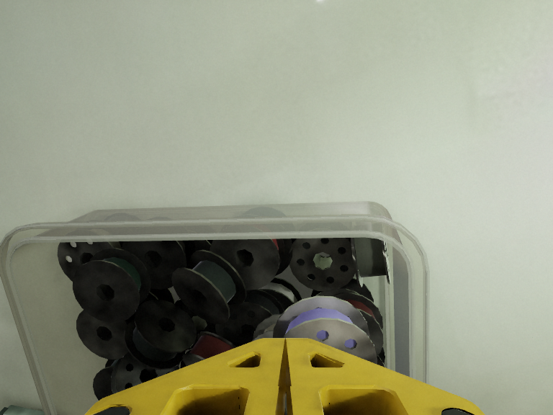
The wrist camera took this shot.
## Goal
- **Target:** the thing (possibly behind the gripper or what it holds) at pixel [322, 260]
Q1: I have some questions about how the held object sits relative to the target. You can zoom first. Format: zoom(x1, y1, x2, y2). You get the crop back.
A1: zoom(180, 115, 480, 415)
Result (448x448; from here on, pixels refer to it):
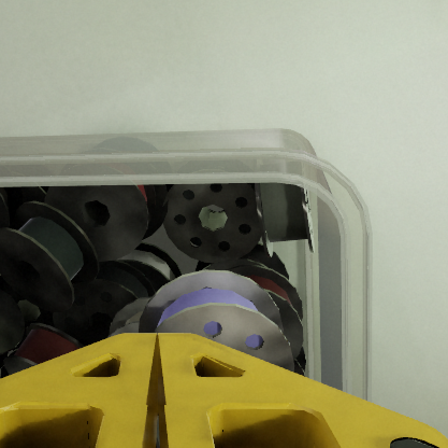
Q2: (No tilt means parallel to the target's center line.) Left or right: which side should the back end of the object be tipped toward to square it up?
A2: Left
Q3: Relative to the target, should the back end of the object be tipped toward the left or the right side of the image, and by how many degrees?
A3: Toward the left side, 10.9 degrees
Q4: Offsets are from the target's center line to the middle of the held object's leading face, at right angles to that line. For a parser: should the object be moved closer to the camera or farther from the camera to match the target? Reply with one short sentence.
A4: It should be moved farther from the camera.
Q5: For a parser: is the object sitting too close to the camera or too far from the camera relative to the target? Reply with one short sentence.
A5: It is too close to the camera.
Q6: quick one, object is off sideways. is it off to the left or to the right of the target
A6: to the right
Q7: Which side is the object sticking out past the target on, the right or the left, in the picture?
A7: right
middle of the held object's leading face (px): [210, 333]
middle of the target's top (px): [212, 217]
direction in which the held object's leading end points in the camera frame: [-0.01, -0.35, 0.94]
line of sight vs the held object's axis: 35.5°
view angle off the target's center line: 27.0°
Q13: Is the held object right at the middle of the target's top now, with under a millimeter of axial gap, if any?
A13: no
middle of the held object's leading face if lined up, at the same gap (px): [183, 349]
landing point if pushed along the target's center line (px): [232, 203]
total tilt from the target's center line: 11.1°
